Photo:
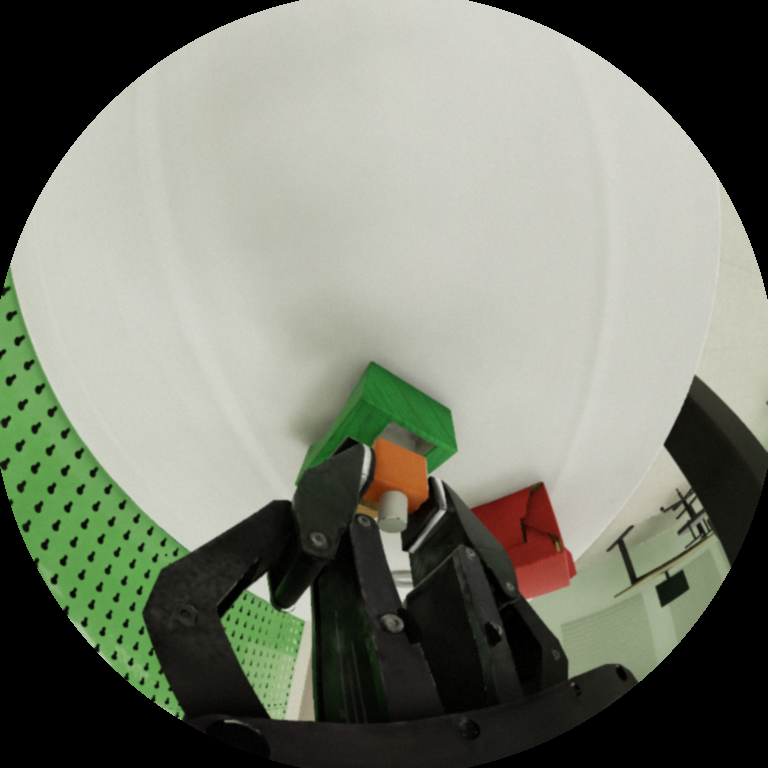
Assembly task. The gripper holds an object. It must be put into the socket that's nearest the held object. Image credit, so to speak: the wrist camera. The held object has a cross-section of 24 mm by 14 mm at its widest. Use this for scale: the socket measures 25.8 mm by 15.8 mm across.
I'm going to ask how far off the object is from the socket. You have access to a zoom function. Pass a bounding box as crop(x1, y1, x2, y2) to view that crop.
crop(270, 320, 510, 560)
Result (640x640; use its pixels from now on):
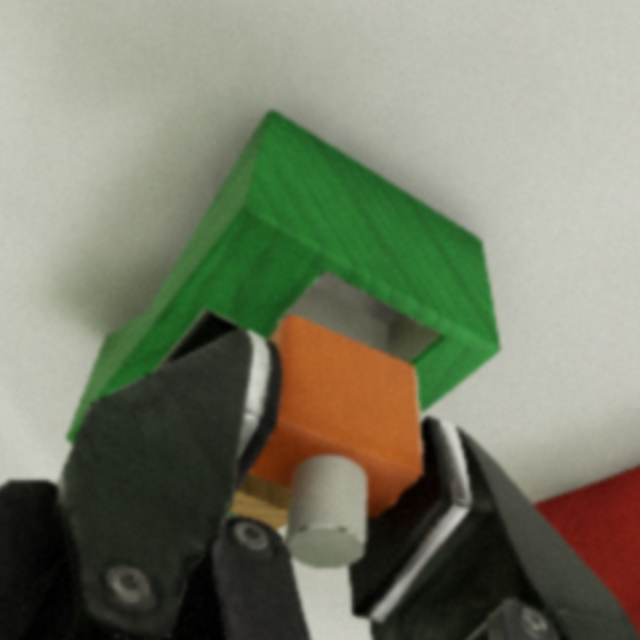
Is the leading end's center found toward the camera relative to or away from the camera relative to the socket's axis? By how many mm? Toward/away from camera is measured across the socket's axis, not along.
toward, 7.9 mm
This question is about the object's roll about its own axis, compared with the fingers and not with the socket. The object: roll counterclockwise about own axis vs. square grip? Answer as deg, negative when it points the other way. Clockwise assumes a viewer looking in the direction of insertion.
3
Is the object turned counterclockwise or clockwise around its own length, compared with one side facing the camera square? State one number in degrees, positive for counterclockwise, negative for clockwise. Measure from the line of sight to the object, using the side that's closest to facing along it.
-26
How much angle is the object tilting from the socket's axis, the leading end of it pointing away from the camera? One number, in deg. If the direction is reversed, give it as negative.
6
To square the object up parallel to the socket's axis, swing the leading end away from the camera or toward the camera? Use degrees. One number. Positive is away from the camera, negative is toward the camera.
-6
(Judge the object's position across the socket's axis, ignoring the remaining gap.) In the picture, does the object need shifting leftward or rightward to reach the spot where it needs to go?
It needs shifting rightward.
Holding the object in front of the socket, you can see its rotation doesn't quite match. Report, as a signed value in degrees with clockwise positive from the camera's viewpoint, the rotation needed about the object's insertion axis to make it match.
+7 degrees
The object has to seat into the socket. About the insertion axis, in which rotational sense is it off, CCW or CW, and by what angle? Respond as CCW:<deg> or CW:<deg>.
CCW:7
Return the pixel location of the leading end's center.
[336, 363]
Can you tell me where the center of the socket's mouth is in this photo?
[358, 332]
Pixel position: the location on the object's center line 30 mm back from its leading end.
[327, 512]
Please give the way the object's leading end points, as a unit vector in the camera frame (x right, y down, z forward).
[0.07, -0.44, 0.90]
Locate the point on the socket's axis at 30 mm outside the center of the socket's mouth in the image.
[353, 467]
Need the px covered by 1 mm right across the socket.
5.5
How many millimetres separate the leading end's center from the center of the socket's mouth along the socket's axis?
15.2 mm
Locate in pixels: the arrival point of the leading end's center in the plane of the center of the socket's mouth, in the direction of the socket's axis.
[340, 299]
